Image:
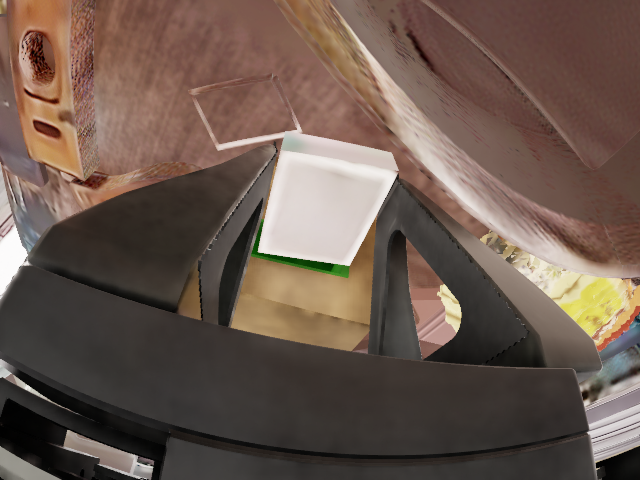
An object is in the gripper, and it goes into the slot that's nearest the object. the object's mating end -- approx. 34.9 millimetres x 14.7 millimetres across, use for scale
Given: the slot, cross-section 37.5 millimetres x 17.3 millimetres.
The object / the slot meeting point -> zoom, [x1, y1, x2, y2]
[180, 70, 430, 320]
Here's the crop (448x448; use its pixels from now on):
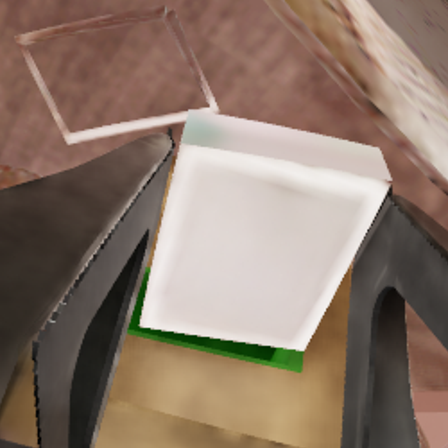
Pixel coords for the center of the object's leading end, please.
(224, 318)
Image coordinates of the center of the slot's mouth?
(208, 319)
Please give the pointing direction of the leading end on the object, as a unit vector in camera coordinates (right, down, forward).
[-0.27, 0.68, 0.68]
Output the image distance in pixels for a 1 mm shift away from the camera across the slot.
3.5
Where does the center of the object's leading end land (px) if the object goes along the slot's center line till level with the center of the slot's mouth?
(222, 324)
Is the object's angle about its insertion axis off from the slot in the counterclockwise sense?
Yes.
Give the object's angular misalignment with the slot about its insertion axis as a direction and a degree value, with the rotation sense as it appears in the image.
anticlockwise 6 deg
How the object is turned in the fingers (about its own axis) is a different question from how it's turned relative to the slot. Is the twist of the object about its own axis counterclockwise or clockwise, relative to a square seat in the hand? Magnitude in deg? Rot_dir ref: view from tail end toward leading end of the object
1° counterclockwise
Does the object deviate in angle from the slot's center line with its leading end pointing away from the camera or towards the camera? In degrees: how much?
4° towards
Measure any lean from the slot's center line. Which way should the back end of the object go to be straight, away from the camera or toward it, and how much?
Toward the camera, 4 degrees.
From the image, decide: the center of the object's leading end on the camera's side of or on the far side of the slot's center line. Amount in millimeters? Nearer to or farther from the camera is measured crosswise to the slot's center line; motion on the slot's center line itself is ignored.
0.1 mm to the camera's side
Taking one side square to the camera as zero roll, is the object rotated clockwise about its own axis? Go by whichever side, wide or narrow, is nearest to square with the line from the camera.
no
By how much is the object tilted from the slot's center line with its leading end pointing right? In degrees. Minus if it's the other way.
0
